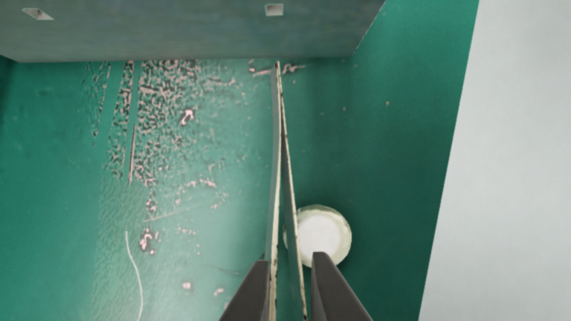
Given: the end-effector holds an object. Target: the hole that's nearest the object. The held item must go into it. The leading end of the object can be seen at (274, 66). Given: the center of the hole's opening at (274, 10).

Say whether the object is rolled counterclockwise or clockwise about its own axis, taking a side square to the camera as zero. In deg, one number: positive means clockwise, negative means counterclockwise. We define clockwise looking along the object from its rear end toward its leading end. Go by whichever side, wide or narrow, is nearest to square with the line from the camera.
14
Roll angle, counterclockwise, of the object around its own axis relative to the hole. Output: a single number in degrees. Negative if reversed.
-15
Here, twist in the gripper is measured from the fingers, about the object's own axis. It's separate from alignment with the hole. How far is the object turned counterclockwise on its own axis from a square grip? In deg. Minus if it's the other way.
-14
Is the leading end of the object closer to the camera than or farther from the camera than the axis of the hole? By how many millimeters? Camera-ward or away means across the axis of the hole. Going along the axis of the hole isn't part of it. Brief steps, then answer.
Leading end at (274, 66), hole at (274, 10)
Gap along the axis ≈ 16.6 mm
Pushed straight in, it lands at (273, 8)
Its miss has a component of 1.8 px closer to the camera
Scale that way ≈ 1.12 px/mm
Offset = 1.8 / 1.12 = 1.6 mm
Answer: 1.6 mm closer
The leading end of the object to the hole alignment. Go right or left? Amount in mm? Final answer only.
0.2 mm right
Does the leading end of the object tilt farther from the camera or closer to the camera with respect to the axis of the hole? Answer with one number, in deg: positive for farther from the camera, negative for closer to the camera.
22
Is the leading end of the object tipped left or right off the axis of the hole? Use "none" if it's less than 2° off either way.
none
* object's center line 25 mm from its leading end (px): (277, 147)
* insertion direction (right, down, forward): [-0.02, -1.00, 0.02]
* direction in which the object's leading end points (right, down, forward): [-0.04, -0.92, 0.40]
